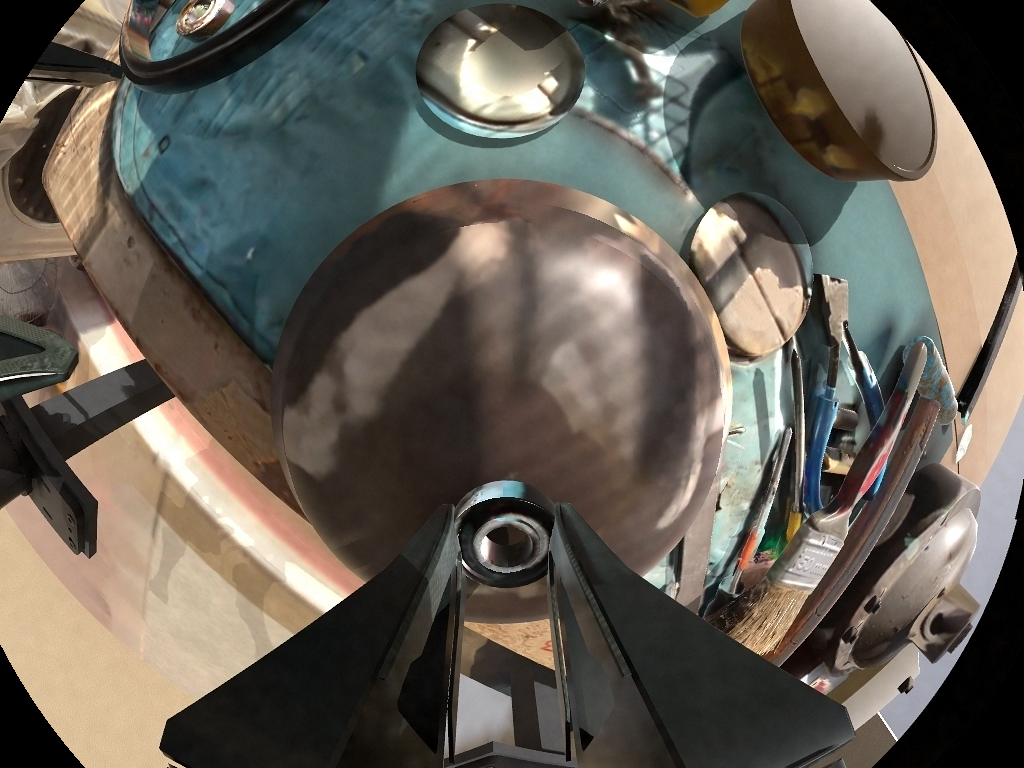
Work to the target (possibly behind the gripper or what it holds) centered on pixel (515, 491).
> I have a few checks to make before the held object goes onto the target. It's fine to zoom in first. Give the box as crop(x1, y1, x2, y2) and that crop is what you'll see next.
crop(300, 260, 720, 680)
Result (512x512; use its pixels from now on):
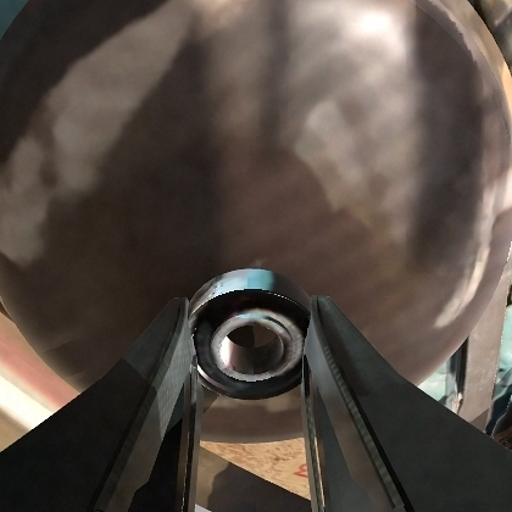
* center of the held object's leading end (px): [251, 325]
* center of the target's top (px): [262, 282]
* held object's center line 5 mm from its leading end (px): [251, 338]
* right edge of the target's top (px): [412, 263]
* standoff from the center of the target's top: 18.3 mm
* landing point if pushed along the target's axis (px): [247, 279]
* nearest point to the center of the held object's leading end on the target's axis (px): [267, 327]
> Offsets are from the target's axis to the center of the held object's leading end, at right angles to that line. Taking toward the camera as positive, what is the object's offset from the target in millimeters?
1.2 mm
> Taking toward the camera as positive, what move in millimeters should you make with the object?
-1.2 mm
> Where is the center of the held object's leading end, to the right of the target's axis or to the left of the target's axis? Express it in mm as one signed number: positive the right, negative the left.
-3.4
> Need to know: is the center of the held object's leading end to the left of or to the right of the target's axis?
left
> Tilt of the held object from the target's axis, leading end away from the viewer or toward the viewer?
away
